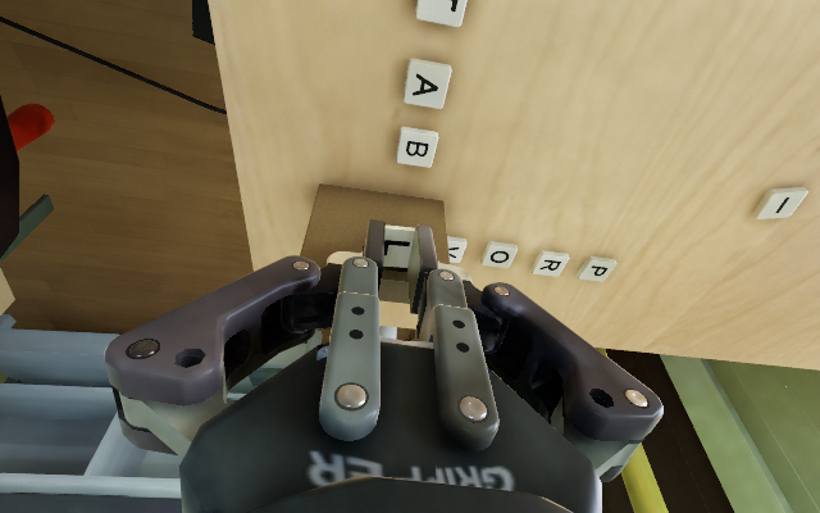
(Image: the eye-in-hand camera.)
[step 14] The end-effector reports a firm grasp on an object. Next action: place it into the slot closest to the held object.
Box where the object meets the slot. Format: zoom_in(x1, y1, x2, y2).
zoom_in(320, 210, 450, 340)
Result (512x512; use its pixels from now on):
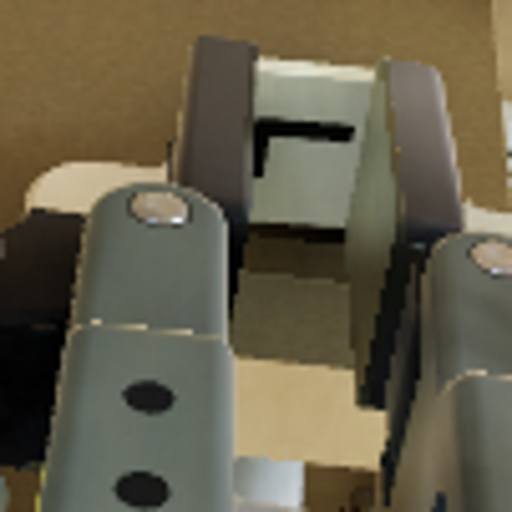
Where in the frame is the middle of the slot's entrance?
(324, 214)
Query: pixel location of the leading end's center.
(284, 217)
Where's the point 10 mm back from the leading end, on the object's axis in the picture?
(298, 139)
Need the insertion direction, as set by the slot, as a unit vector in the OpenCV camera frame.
[-0.17, 0.69, 0.71]
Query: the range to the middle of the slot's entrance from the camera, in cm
18.5 cm
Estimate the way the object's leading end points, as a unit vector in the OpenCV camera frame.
[-0.18, 0.89, 0.42]
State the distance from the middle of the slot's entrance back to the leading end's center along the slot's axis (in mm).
1.9 mm
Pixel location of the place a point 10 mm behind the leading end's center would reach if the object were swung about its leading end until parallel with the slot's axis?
(296, 157)
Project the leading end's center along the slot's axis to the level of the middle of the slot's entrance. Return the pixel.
(282, 228)
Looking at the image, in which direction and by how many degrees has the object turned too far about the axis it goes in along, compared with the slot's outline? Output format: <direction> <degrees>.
counterclockwise 7
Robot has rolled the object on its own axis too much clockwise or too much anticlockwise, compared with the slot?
anticlockwise
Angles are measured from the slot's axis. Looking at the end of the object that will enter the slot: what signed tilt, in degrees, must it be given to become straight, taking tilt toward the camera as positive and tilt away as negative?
-20°
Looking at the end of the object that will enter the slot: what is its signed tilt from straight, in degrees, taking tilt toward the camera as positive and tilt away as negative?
20°
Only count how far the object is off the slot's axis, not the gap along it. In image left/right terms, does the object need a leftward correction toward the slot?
No
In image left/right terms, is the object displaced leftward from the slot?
Yes
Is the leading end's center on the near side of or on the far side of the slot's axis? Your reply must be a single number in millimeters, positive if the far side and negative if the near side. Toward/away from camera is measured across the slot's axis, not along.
-3.7
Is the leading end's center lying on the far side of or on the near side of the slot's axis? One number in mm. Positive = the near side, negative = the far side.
3.7
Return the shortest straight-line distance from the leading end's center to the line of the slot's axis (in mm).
5.8 mm
